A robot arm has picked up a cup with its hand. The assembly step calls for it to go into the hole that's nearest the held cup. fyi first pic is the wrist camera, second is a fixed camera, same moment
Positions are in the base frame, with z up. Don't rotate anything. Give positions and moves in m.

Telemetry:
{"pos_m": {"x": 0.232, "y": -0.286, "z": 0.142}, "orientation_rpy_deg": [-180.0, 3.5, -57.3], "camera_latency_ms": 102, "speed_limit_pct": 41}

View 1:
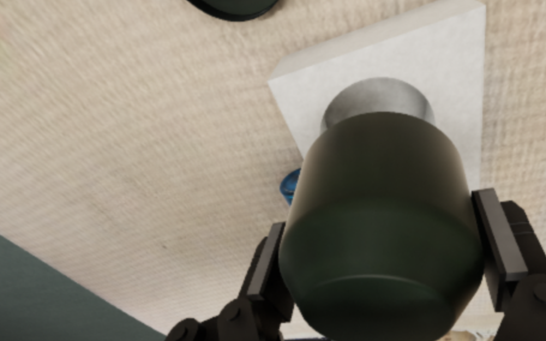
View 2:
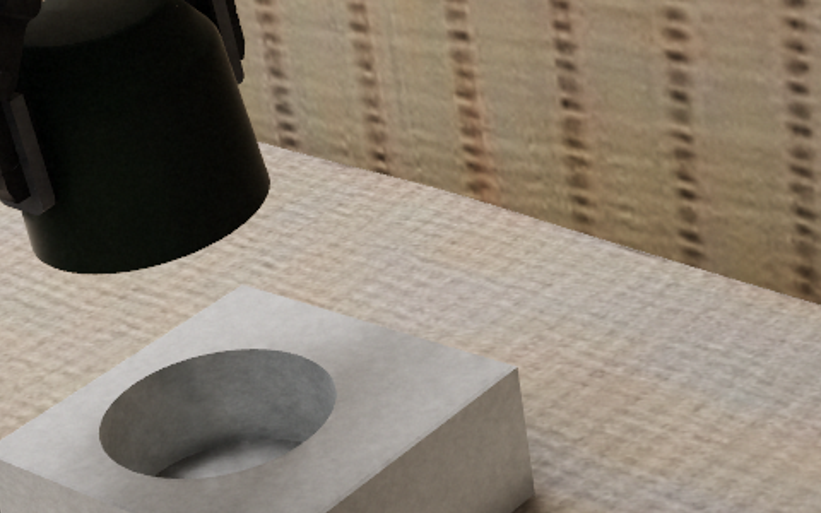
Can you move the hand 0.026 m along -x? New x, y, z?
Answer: {"x": 0.206, "y": -0.286, "z": 0.142}
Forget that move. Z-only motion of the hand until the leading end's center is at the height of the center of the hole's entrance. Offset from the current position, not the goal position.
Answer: {"x": 0.000, "y": 0.000, "z": -0.070}
